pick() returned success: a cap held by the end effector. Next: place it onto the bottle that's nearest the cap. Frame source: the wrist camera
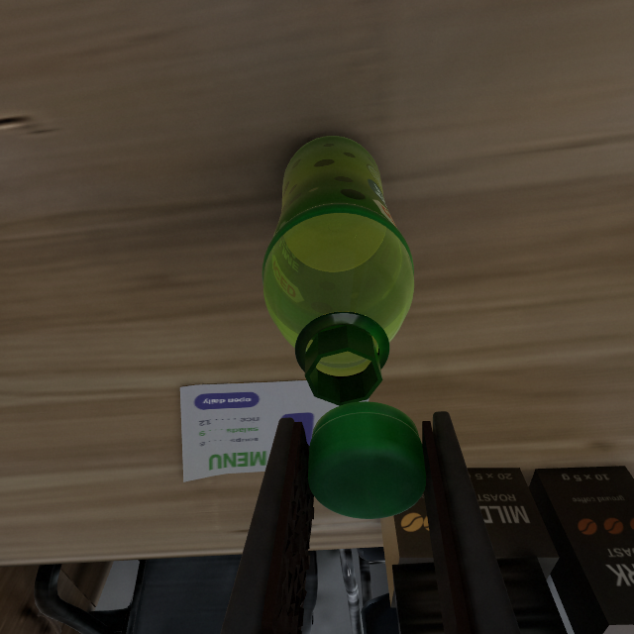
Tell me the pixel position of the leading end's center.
(364, 439)
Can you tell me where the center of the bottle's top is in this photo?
(343, 378)
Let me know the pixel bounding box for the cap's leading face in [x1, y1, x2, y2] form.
[312, 401, 418, 472]
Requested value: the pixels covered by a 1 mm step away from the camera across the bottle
2.4
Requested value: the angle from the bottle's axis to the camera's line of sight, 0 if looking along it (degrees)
42.4
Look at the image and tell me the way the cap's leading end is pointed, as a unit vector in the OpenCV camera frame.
[0.06, -0.56, 0.82]
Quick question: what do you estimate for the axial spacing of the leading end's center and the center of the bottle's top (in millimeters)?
23.1
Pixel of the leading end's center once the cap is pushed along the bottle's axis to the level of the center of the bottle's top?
(358, 381)
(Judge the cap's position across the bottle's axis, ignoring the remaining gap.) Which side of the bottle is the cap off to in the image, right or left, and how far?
Right, 4.7 mm
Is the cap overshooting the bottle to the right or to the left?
right
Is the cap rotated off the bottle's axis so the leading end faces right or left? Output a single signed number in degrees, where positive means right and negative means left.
+3.1
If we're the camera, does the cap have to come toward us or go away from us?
toward us
